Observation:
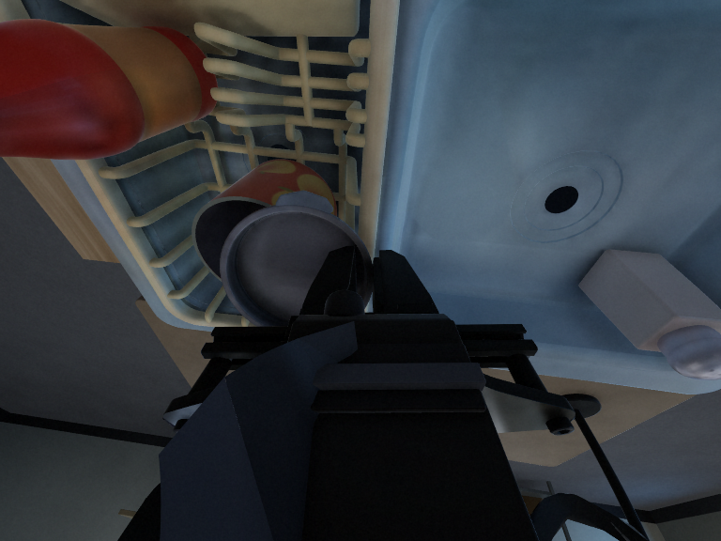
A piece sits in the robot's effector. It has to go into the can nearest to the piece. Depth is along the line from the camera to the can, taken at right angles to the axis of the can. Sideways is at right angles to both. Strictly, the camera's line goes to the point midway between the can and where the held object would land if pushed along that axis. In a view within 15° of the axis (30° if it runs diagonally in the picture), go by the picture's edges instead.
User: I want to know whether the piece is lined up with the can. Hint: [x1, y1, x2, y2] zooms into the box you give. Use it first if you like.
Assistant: [170, 60, 510, 400]
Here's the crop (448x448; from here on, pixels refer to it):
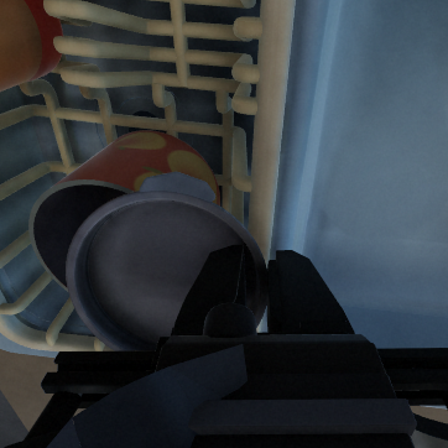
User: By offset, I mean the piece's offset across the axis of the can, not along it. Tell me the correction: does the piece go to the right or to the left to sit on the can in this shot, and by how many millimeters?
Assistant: To the left, 21.4 millimeters
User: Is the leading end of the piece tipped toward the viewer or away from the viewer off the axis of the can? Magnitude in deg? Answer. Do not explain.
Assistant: 15° away
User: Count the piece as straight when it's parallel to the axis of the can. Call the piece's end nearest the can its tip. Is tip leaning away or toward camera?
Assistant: away
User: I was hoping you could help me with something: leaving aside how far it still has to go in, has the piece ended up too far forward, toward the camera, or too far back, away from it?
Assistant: forward
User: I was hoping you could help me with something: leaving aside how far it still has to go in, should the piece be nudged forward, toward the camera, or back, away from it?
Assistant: back
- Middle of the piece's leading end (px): (173,279)
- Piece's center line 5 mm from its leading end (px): (171,285)
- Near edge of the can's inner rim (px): (143,200)
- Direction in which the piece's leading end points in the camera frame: [-0.03, -0.44, 0.90]
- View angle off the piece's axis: 28°
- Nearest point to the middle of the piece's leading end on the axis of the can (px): (103,275)
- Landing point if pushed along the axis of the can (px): (181,262)
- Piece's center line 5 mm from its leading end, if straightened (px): (169,288)
